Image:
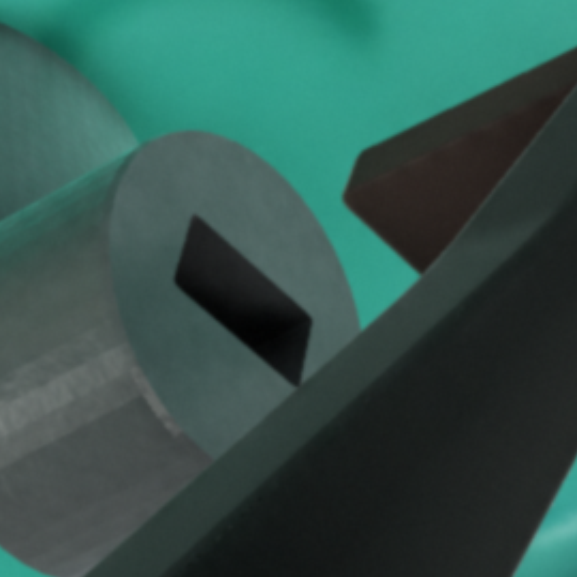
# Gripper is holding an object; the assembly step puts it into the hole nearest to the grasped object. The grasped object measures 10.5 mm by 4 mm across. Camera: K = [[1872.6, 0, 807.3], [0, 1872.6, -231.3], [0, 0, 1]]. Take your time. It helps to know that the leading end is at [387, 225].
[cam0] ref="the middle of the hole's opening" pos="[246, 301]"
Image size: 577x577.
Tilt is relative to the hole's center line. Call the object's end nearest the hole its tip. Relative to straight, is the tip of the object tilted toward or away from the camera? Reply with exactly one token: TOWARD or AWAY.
AWAY

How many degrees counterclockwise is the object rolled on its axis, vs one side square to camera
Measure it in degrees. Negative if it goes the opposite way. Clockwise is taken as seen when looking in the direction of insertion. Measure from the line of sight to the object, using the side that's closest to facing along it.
35

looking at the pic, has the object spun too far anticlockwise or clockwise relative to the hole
clockwise

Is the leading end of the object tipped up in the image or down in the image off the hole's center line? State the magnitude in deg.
Up, 2 degrees

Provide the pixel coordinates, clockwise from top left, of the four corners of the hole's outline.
[193, 211], [313, 317], [298, 390], [172, 282]

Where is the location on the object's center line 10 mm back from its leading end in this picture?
[497, 174]

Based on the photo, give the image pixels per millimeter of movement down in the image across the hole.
14.1

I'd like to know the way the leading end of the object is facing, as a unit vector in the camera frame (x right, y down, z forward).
[-0.83, 0.43, 0.36]

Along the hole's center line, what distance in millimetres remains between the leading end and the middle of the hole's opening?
13 mm

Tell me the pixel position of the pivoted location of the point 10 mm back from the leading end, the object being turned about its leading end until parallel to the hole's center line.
[504, 163]

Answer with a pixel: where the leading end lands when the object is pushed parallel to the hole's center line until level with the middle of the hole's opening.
[243, 301]
